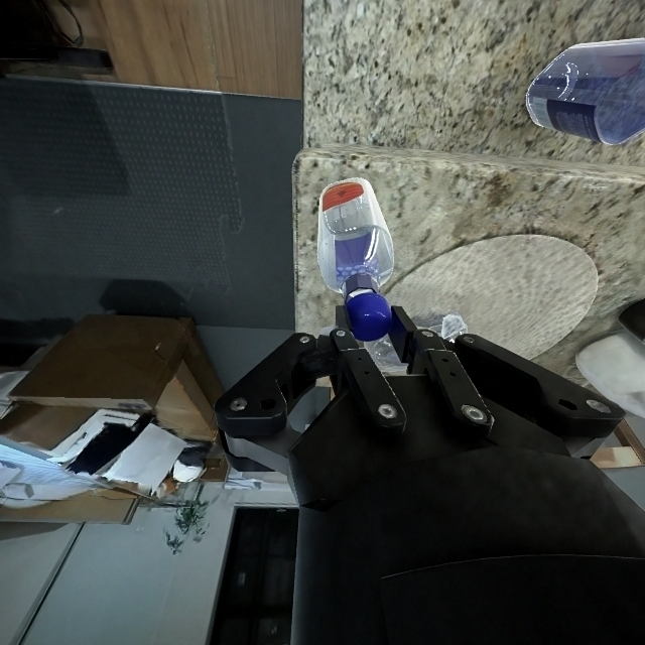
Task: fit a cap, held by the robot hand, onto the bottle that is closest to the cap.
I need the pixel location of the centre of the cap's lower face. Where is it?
(365, 308)
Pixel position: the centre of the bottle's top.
(361, 300)
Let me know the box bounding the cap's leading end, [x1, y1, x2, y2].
[343, 291, 387, 323]
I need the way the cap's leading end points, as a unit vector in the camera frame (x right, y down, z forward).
[-0.01, -0.72, 0.70]
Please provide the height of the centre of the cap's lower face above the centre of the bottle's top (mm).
8.5 mm
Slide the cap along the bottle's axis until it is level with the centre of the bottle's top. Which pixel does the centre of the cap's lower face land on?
(364, 300)
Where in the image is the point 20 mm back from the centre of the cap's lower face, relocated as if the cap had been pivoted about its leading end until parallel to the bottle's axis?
(369, 329)
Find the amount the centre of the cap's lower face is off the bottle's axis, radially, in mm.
1.9 mm
